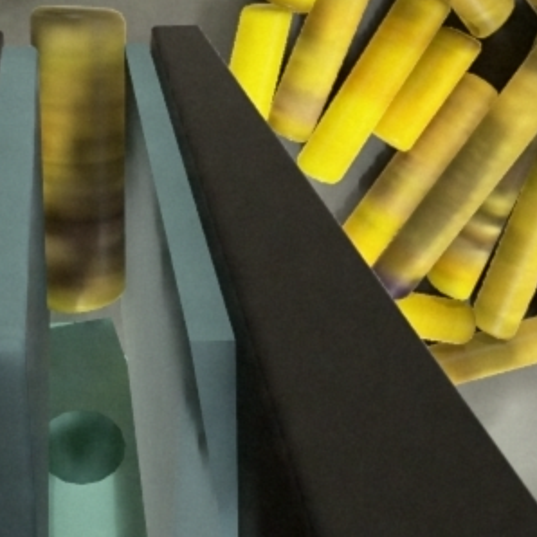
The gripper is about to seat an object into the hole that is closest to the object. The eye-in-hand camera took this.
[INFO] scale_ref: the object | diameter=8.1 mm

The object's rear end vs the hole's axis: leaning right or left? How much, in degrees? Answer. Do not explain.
Left, 1 deg
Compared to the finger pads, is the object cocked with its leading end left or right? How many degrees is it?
0 deg
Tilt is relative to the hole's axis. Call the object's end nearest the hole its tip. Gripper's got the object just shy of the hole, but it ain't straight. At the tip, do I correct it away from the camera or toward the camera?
Away
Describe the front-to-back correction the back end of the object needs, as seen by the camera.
Leaning toward the camera
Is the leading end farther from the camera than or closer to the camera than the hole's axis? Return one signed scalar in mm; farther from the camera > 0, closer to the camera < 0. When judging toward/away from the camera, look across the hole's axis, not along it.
-0.2
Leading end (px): [83, 304]
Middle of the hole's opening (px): [81, 445]
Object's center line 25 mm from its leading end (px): [79, 35]
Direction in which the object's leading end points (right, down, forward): [0.02, 0.96, 0.27]
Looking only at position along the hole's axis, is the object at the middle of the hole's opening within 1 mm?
No
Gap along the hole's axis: 22.6 mm
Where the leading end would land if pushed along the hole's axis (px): [83, 447]
